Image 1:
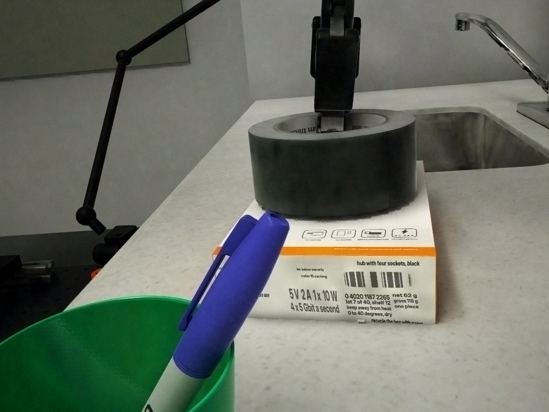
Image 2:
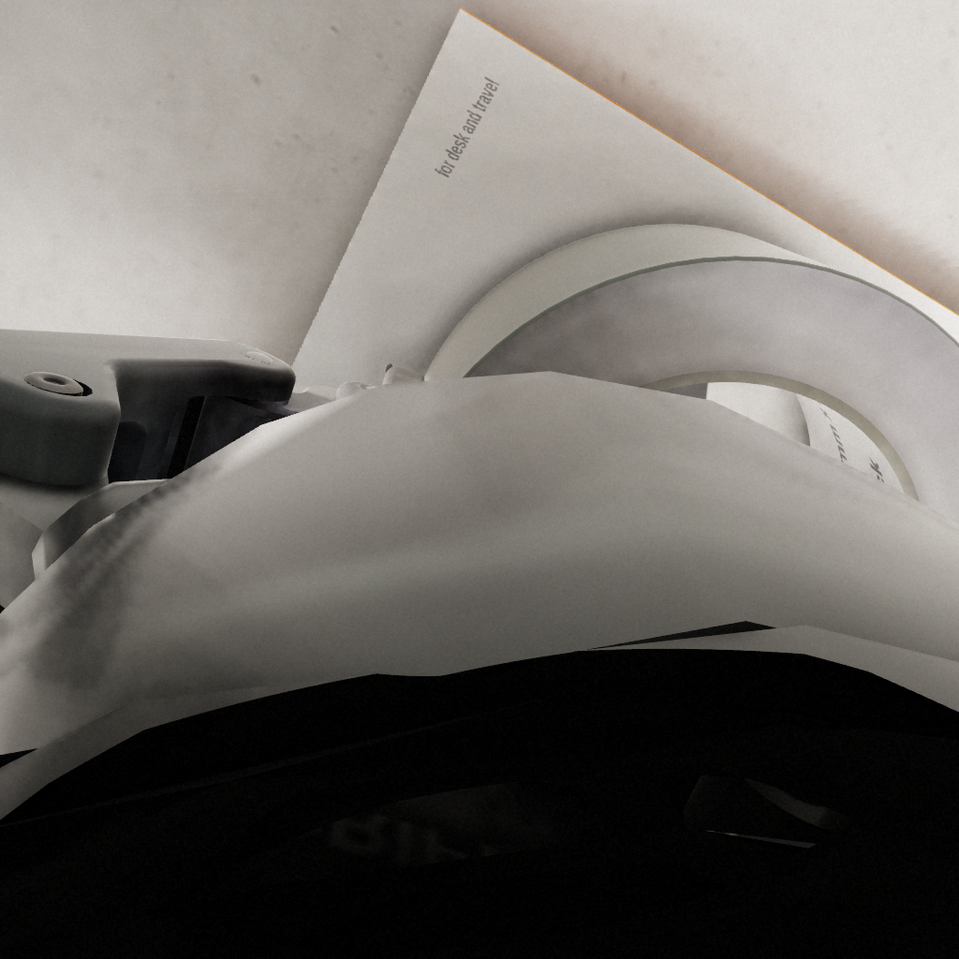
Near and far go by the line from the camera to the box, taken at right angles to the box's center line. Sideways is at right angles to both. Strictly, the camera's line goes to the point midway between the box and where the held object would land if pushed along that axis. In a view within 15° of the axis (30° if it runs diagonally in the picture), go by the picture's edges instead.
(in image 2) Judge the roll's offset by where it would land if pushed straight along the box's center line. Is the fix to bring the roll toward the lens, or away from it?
Away from the lens, 7 mm.
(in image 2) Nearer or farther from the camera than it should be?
nearer
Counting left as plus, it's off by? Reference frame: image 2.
8 mm
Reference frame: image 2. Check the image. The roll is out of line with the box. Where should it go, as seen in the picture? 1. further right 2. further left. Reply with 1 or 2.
1
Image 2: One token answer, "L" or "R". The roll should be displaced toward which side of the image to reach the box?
R
